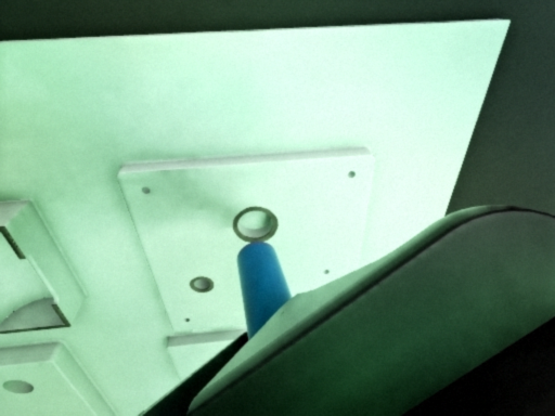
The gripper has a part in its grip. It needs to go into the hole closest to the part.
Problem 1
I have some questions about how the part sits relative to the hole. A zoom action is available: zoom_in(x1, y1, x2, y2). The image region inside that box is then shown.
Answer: zoom_in(160, 130, 400, 370)
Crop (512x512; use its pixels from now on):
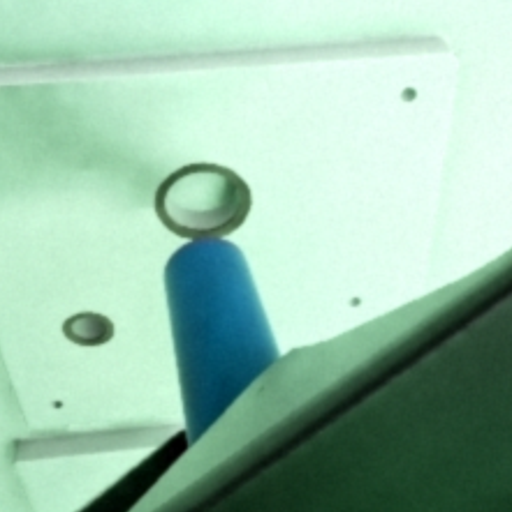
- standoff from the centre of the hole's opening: 0.028 m

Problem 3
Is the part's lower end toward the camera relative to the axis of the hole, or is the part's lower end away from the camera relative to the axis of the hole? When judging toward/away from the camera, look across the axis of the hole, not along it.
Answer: toward

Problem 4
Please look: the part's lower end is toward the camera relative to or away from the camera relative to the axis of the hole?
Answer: toward

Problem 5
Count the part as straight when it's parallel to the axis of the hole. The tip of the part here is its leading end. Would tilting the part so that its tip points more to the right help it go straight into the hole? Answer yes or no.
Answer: yes

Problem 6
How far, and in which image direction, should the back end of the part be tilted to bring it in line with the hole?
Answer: 6° to the left
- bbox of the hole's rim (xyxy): [164, 172, 241, 232]
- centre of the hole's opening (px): (203, 202)

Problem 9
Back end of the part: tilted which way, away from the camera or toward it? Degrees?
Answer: Toward the camera, 9°

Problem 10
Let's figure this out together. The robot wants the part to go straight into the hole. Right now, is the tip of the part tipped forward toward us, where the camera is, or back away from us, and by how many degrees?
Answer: Back away from us, 9 degrees.
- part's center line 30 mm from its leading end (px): (235, 386)
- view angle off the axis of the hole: 38 degrees
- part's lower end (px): (205, 272)
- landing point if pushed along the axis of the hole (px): (199, 184)
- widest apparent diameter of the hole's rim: 77 px
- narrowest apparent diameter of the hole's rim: 60 px
